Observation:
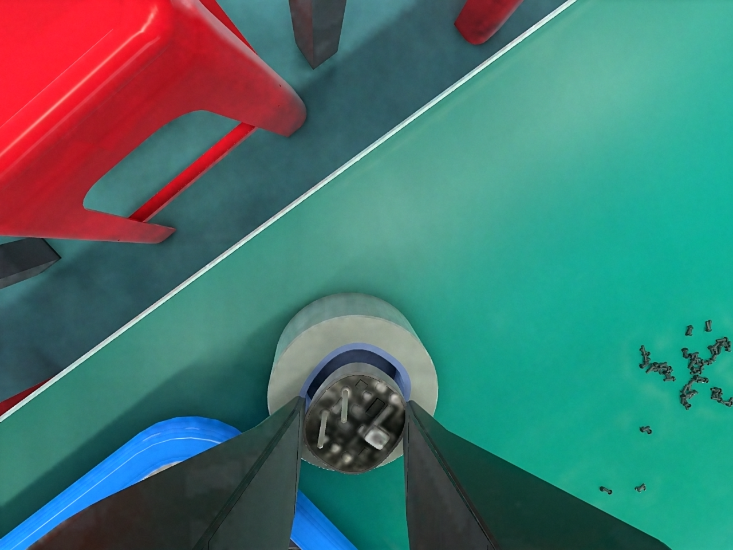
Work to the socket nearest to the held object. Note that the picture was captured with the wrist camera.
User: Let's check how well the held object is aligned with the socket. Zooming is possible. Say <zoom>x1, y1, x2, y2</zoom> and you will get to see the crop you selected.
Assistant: <zoom>230, 290, 450, 510</zoom>
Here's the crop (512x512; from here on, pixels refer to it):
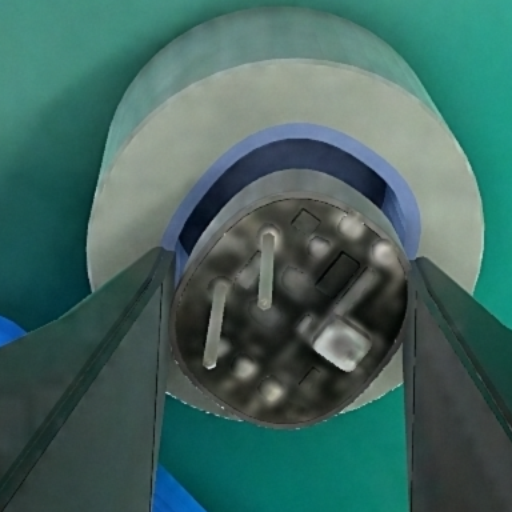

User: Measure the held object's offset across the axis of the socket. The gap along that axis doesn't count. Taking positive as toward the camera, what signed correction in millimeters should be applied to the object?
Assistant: +0.6 mm

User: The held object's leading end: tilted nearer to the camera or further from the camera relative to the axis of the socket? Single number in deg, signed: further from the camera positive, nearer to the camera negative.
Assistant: 5

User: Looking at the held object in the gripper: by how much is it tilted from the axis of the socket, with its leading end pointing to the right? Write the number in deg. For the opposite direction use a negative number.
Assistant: 4

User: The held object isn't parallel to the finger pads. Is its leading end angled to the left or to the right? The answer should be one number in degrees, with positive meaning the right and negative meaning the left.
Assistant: 0

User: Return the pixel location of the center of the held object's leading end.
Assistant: (292, 272)

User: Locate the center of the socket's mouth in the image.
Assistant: (289, 250)

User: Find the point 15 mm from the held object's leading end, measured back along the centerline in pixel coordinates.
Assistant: (291, 333)

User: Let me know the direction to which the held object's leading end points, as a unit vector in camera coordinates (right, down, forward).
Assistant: [-0.02, -0.14, 0.99]

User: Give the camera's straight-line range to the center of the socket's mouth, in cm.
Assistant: 13.5 cm

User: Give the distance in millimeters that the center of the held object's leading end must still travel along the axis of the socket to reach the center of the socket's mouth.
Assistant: 4.1 mm

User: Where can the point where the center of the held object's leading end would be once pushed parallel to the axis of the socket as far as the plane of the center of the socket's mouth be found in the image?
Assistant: (289, 255)

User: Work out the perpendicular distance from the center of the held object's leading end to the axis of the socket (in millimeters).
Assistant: 0.7
